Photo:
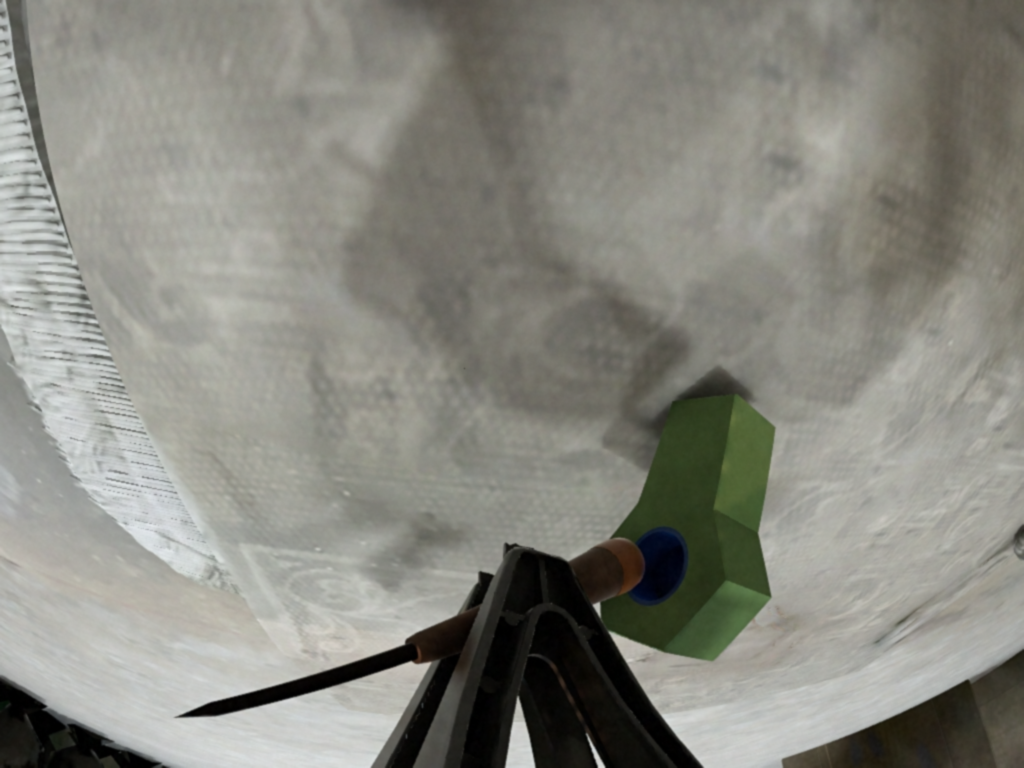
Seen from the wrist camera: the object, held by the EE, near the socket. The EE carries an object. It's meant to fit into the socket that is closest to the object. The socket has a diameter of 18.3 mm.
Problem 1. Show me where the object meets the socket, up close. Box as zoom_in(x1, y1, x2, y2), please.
zoom_in(550, 490, 710, 650)
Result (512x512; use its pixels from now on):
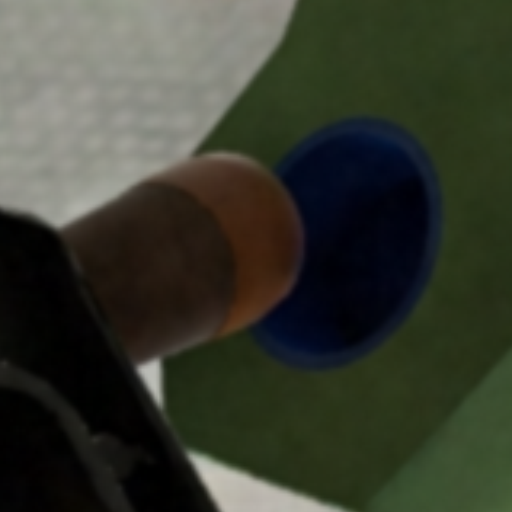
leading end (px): (245, 227)
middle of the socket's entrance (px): (335, 242)
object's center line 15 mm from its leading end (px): (126, 283)
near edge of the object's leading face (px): (312, 241)
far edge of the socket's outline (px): (259, 213)
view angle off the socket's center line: 43 degrees
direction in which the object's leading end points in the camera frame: [0.71, -0.01, 0.70]
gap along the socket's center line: 7.9 mm
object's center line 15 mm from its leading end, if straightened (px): (105, 172)
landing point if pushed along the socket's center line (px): (310, 251)
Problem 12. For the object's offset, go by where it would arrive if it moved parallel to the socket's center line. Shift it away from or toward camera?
Toward
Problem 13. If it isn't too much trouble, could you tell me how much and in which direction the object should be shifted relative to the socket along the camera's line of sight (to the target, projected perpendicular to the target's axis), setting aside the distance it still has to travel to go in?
2.1 mm toward the camera
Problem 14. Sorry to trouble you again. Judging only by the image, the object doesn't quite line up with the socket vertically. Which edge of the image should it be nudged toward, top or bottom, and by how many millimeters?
Top, 1.4 mm
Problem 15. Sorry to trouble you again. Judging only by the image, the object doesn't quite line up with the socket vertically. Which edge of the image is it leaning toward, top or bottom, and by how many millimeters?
Bottom, 1.4 mm
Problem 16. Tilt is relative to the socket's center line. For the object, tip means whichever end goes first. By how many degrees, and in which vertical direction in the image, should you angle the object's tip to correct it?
26° down
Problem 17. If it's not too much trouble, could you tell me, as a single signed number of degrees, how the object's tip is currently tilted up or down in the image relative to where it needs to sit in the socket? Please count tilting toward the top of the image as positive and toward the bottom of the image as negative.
+26°
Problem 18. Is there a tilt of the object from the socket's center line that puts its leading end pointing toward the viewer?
no
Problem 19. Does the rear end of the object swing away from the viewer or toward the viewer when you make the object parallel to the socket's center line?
away
